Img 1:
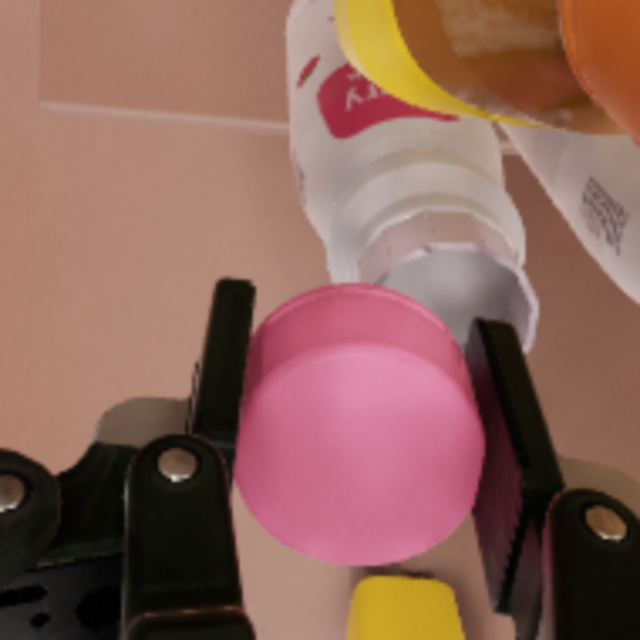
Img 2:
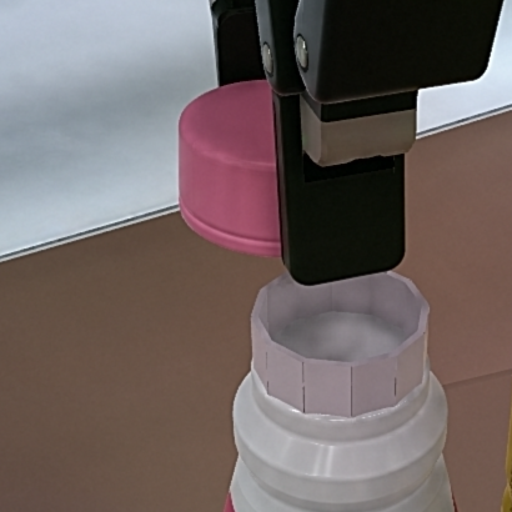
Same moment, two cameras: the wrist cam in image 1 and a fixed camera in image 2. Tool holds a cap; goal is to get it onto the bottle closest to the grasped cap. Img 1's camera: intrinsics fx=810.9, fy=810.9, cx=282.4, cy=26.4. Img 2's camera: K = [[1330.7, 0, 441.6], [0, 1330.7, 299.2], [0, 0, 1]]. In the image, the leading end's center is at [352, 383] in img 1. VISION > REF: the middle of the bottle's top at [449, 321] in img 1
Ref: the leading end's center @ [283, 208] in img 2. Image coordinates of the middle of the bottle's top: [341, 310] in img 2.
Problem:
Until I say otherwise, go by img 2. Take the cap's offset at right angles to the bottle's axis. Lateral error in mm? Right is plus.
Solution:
-10.7 mm
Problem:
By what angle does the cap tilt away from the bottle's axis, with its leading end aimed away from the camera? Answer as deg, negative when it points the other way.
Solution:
-4
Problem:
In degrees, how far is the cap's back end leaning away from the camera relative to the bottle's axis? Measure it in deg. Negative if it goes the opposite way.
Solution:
4
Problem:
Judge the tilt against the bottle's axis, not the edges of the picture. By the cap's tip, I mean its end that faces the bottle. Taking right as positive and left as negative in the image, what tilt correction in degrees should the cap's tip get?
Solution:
2°
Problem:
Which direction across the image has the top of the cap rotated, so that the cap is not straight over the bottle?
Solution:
Right
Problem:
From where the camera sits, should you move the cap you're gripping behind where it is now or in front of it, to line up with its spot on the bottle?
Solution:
In front
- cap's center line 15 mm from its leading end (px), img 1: [356, 444]
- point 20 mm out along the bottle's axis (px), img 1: [474, 396]
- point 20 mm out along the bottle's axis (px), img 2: [341, 222]
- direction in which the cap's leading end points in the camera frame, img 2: [-0.08, 0.84, 0.53]
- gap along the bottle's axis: 1.27 cm
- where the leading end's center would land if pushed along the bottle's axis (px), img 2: [284, 261]
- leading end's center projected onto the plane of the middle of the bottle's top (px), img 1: [346, 337]
